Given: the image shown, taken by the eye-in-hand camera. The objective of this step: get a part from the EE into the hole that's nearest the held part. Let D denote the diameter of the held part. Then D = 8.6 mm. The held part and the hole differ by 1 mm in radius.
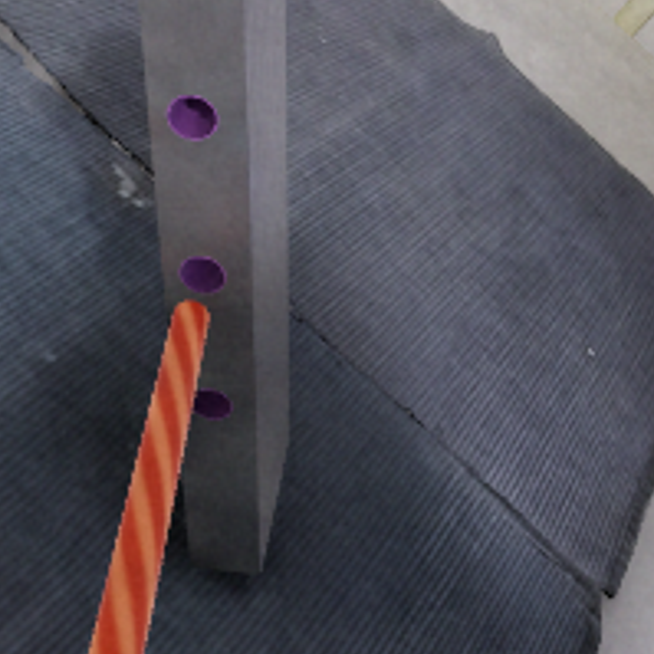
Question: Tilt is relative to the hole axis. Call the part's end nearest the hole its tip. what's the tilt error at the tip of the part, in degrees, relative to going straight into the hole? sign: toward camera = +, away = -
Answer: -13°
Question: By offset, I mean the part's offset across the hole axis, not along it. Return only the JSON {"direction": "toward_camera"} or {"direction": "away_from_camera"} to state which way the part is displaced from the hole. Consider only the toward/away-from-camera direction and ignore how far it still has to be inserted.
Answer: {"direction": "away_from_camera"}
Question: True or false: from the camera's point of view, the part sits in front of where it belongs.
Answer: False
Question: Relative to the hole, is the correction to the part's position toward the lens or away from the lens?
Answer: Toward the lens
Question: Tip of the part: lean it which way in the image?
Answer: Right
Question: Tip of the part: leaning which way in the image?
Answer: Left
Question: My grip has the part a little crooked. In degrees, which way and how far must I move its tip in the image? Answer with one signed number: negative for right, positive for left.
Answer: -3°
